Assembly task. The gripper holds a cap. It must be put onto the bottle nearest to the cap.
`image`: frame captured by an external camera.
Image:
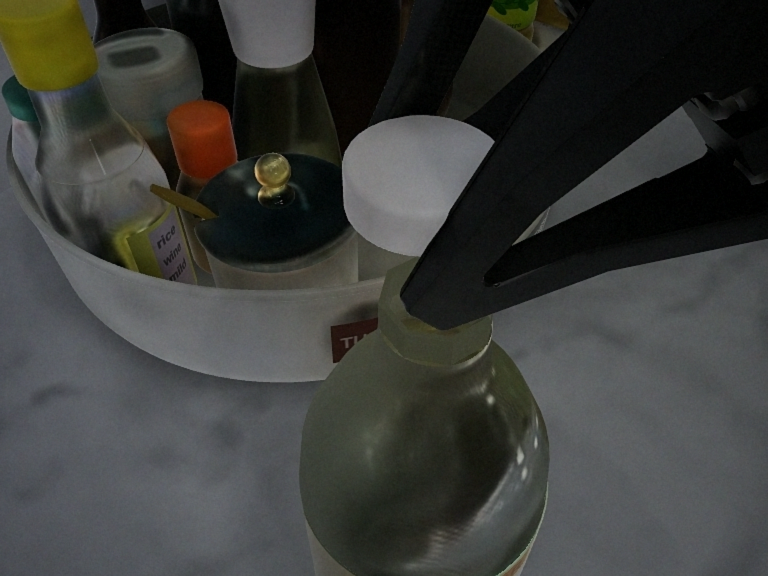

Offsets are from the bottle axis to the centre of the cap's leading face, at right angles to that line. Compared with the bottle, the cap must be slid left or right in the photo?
Right
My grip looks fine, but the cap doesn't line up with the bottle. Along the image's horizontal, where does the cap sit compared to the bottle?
To the left of it.
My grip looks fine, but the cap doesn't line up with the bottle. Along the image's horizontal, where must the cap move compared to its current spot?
To the right of it.
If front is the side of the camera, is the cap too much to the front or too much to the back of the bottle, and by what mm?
Too much to the back, 6.6 mm.
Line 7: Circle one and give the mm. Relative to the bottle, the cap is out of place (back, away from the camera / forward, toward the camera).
Back, away from the camera, 6.6 mm
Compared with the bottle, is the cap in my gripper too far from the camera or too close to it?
It's too far from the camera.
